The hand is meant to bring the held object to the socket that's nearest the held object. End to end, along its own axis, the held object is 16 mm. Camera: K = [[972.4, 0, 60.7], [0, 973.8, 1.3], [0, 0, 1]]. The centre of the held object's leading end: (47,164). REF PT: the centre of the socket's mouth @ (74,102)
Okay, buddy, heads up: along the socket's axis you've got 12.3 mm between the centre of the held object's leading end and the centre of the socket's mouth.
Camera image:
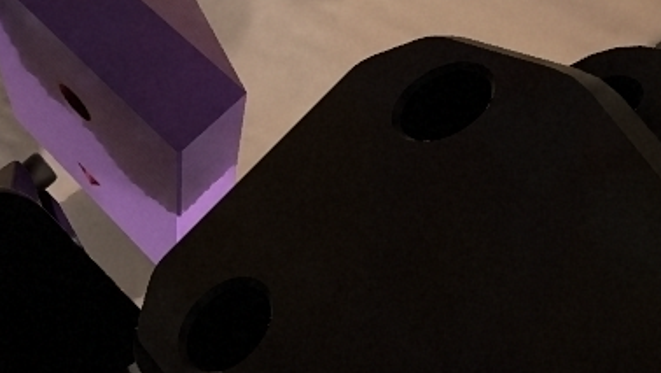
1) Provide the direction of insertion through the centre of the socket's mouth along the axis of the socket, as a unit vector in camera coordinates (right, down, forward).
[0.75, -0.60, 0.28]
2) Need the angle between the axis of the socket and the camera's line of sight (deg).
77°
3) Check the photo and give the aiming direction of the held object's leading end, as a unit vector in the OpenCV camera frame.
[0.77, -0.64, 0.07]
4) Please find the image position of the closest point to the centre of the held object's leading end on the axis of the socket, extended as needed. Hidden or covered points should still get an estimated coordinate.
(26,142)
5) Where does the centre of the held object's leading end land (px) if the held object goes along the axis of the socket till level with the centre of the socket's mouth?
(95,122)
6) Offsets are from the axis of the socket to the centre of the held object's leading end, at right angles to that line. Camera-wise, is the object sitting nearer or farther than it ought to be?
nearer
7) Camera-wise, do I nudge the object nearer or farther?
farther
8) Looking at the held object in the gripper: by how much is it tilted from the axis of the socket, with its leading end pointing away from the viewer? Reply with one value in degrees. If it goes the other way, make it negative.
-12
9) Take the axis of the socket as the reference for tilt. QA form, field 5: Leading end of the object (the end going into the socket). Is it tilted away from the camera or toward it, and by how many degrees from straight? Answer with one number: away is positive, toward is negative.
-12°
